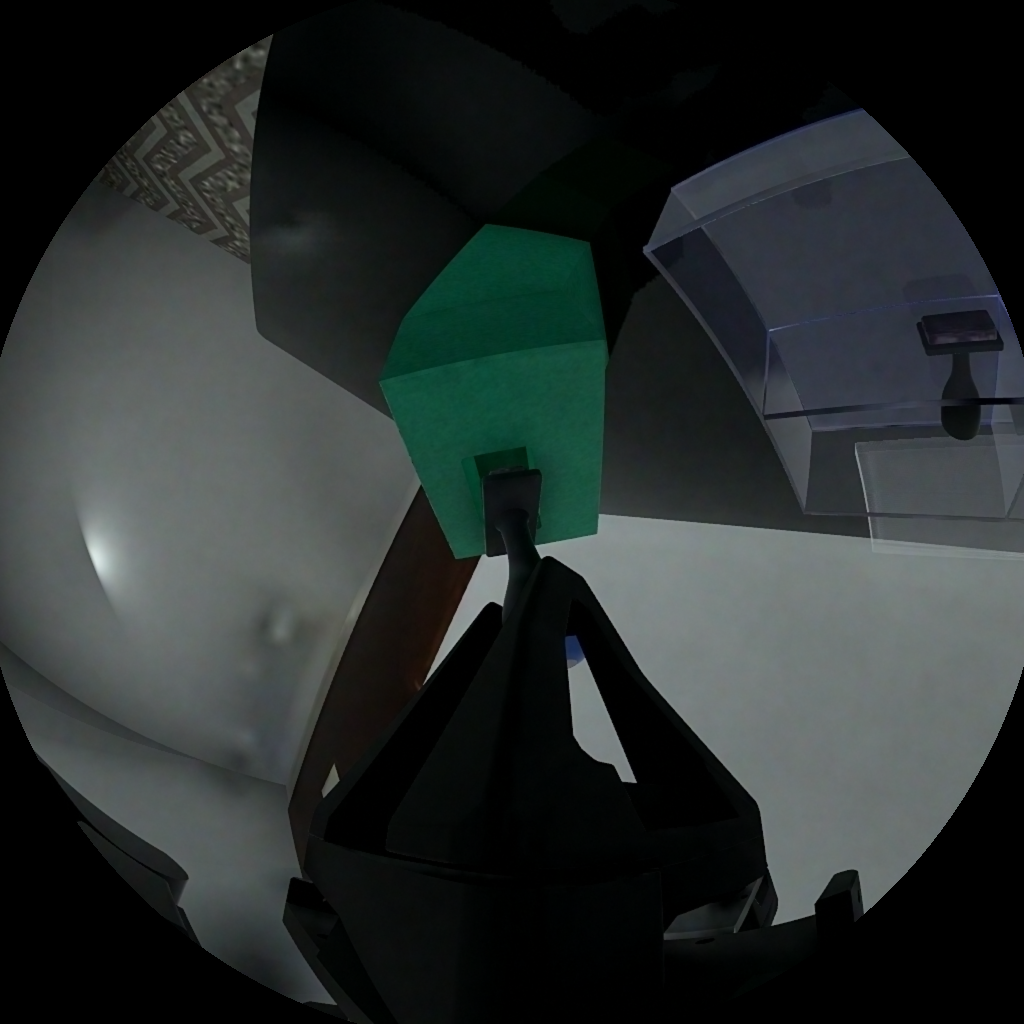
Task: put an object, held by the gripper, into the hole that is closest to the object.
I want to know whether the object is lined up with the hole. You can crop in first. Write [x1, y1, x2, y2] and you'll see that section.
[400, 360, 630, 590]
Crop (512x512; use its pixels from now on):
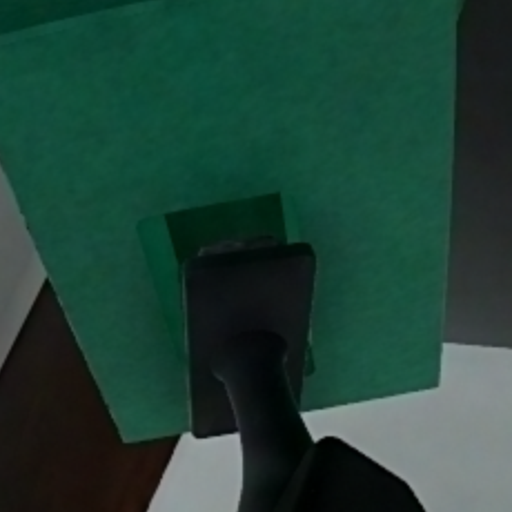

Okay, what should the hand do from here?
Tilt the object's rear end 6° left, pivoting on its leading end. Roll it 9° counterclockwise, as seen from its rear end. Then push it straight in.

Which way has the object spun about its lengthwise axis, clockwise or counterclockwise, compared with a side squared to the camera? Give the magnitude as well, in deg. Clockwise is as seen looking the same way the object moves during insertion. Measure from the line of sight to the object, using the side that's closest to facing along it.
12° clockwise

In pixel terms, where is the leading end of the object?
(237, 317)

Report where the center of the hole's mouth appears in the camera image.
(235, 306)

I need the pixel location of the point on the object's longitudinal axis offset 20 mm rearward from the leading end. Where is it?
(268, 418)

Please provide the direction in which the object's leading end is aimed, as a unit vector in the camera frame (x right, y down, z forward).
[-0.23, -0.73, 0.65]

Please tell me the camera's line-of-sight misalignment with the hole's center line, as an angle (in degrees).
47

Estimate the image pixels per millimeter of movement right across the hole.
6.3

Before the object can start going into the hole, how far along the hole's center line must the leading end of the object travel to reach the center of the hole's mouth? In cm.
0.23 cm

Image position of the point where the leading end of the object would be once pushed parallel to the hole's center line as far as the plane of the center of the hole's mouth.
(235, 307)

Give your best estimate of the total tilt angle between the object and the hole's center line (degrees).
6
